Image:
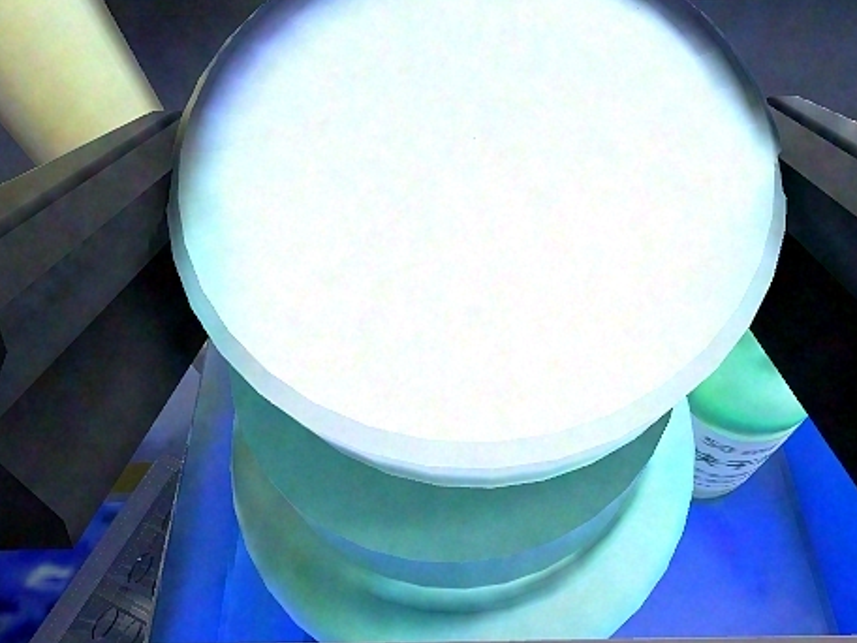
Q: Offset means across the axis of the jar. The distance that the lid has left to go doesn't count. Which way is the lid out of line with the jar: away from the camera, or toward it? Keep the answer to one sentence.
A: It is out of line away from the camera.
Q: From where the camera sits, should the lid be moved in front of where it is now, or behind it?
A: in front
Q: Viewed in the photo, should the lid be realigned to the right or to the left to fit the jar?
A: Left
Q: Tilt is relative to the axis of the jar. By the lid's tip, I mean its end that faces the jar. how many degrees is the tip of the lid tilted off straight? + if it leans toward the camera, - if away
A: -10°
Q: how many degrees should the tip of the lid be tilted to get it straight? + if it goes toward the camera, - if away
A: +10°
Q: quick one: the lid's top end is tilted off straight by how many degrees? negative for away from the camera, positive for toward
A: +10°
